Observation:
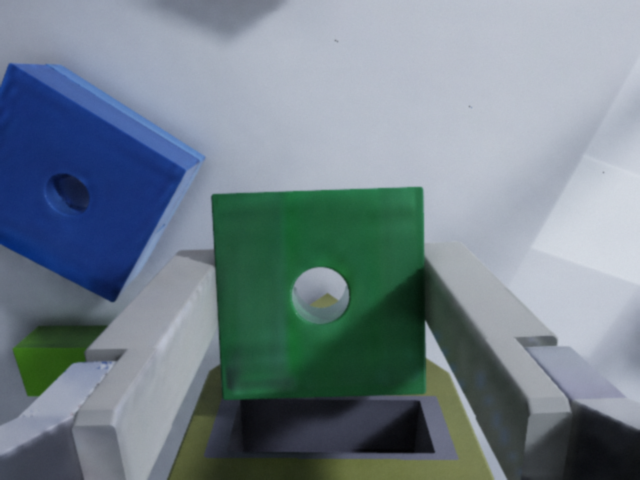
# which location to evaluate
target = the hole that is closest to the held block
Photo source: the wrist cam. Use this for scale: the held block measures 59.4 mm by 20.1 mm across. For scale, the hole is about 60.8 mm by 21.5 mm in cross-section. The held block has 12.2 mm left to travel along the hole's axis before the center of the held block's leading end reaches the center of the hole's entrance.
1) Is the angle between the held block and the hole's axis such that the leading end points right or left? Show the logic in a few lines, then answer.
Leading end at (323, 383)
50 mm back along its center line: (318, 223)
If it were straight, that would be at (325, 233)
The difference has a component of 8.1 px left
At about 3.48 px/mm, that's 8.1 / 3.48 = 2.3 mm
Its tail end leans asin(2.3 / 50) = 3° that way, so its leading end points right
=> Right
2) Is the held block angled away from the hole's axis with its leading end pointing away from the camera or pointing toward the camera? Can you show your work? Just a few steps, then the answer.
If it were straight, the held block would be seen about 50° from end-on
It's seen about 66° from end-on
Its tail end leans 66 - 50 = 16° away from the camera, so its leading end points toward the camera
=> Toward
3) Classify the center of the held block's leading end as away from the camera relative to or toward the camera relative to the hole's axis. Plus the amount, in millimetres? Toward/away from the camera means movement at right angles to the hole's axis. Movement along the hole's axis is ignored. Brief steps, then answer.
Leading end at (323, 383), hole at (330, 424)
Gap along the axis ≈ 12.2 mm
Pushed straight in, it lands at (323, 413)
Its miss has a component of 10.4 px away from the camera
Scale that way ≈ 2.37 px/mm
Offset = 10.4 / 2.37 = 4.4 mm
=> 4.4 mm away
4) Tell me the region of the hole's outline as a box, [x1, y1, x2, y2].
[226, 398, 435, 453]
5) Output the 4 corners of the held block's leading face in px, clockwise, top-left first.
(236, 373), (412, 367), (426, 394), (221, 400)
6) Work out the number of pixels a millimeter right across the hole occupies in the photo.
3.2
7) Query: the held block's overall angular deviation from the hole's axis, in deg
17
